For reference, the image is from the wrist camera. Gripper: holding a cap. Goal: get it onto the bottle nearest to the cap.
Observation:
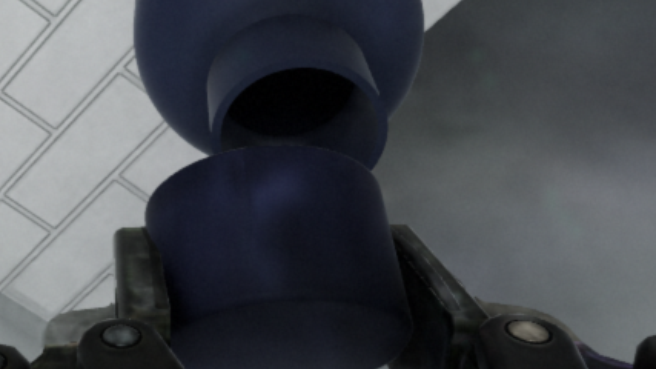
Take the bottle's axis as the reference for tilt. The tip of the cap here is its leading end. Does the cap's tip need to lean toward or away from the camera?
It needs to lean away from the camera.
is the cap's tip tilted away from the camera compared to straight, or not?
no
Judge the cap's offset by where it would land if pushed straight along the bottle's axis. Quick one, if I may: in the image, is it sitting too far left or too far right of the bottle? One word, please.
left
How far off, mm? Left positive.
9.7 mm
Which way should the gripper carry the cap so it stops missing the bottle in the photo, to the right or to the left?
It should carry it to the right.
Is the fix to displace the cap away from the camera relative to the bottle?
Yes
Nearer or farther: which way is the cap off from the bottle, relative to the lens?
Nearer
